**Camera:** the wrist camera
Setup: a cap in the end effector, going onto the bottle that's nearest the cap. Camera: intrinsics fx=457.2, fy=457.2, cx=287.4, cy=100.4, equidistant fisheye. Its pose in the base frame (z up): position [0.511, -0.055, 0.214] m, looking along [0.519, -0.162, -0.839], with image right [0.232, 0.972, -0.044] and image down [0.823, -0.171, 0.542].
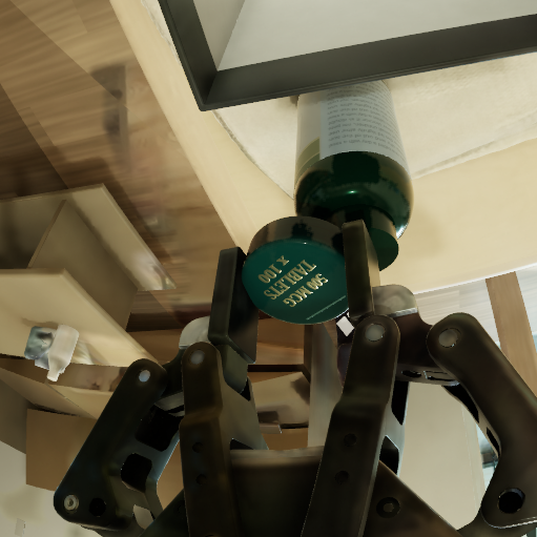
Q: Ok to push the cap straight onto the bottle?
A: No. Swing the cap's back end 5° to the right and 13° away from the viewer, pivoting on its leading end. Shift the cap 20 mm to the right and 6 mm away from the viewer. Then guide it straight on.

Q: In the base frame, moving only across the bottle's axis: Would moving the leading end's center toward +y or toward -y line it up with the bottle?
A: +y

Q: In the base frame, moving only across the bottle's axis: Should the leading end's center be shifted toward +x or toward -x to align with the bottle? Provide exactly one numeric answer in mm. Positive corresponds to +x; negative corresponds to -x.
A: 8

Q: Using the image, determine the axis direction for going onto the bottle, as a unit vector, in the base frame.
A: [0.00, 0.00, -1.00]

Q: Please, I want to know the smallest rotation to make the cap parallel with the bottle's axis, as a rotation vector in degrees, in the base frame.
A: [-3, 14, 0]
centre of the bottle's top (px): (358,253)
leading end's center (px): (303,260)
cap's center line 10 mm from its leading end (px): (300,279)
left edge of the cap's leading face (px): (249,258)
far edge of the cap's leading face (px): (305,299)
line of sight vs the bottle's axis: 52°
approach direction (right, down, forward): [0.04, -0.54, 0.84]
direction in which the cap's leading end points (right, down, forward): [0.14, -0.34, 0.93]
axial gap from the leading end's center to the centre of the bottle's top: 7 mm
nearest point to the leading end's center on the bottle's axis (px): (359,267)
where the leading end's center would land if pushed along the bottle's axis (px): (304,246)
